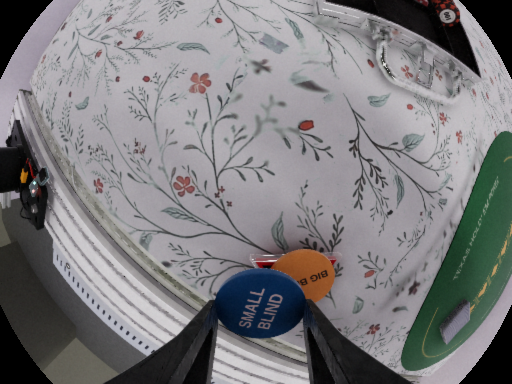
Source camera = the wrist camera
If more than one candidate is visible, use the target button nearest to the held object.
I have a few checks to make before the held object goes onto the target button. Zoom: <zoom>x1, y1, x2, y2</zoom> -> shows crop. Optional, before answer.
<zoom>150, 140, 370, 360</zoom>
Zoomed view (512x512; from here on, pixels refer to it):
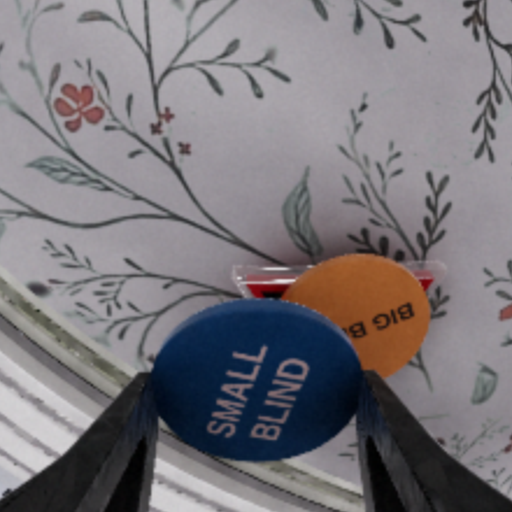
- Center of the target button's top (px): (354, 331)
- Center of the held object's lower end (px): (257, 382)
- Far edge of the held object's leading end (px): (271, 447)
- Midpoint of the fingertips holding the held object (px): (257, 390)
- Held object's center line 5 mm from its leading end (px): (257, 396)
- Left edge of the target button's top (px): (274, 344)
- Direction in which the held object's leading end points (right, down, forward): [0.02, -0.12, 0.99]
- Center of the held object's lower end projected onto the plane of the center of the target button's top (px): (259, 317)
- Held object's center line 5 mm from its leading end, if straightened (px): (256, 396)
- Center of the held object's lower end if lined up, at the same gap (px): (374, 396)

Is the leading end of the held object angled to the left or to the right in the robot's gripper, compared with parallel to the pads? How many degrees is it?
0.4° left

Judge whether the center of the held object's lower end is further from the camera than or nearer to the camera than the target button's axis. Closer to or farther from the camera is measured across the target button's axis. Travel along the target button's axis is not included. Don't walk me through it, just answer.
Nearer
